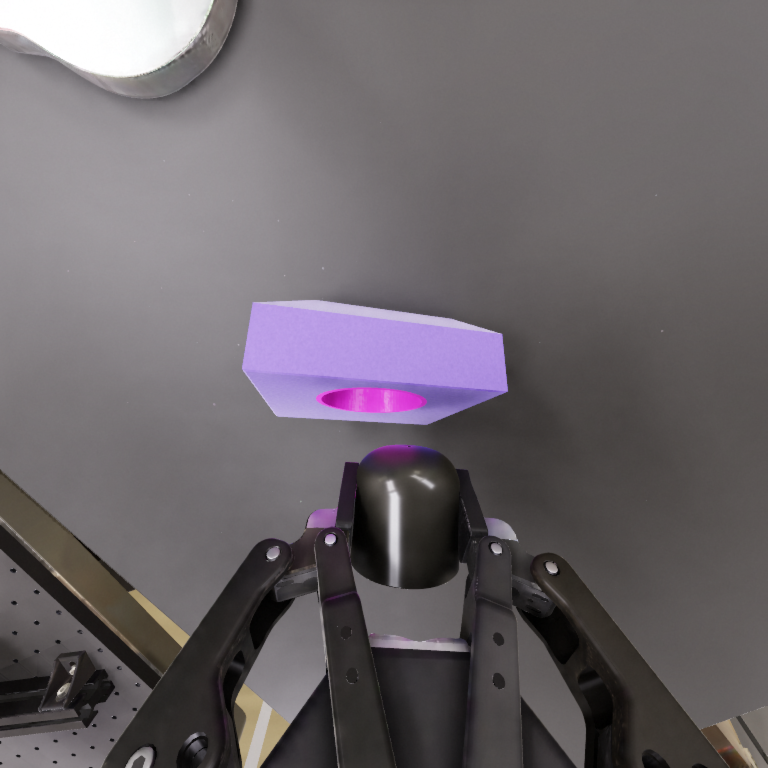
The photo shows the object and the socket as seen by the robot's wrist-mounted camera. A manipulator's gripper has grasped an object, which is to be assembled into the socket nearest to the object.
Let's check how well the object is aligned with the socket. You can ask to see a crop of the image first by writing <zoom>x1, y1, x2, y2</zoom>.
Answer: <zoom>290, 310, 580, 600</zoom>
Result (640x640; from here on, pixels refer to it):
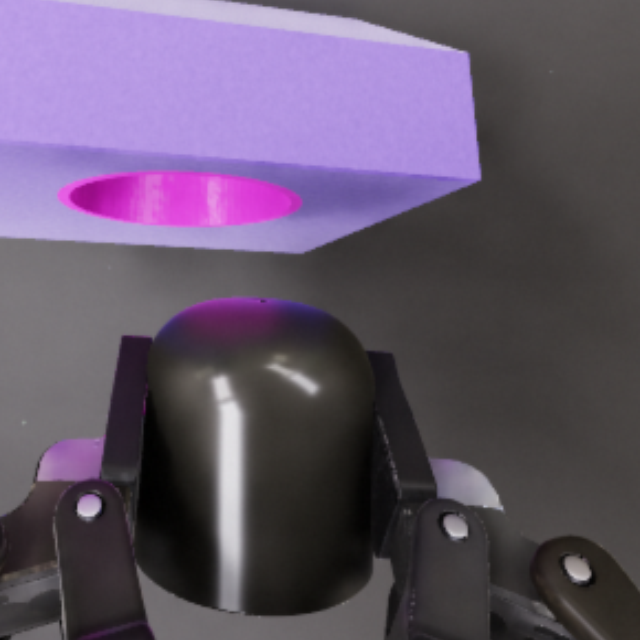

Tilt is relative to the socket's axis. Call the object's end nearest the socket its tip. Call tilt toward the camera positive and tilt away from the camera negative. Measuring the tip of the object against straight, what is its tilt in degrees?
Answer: +11°

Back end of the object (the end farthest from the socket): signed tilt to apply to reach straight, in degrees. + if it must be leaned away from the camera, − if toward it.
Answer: -11°

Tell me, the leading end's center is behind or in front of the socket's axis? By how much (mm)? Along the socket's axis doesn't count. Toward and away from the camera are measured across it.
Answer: Unclear from this view: probably between 4.0 mm in front and 6.0 mm behind. I'd look again from closer, or from another side.

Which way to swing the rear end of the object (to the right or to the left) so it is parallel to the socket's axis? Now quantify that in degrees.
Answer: Right, 2°

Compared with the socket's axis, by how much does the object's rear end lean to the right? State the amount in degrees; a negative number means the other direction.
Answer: -2
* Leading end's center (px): (260, 300)
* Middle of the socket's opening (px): (180, 203)
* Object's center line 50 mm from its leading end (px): (251, 531)
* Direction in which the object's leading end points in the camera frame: [0.05, -0.99, 0.09]
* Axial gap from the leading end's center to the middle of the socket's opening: 22.4 mm
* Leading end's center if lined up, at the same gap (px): (177, 299)
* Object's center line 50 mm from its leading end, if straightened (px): (260, 548)
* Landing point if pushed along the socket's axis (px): (260, 203)
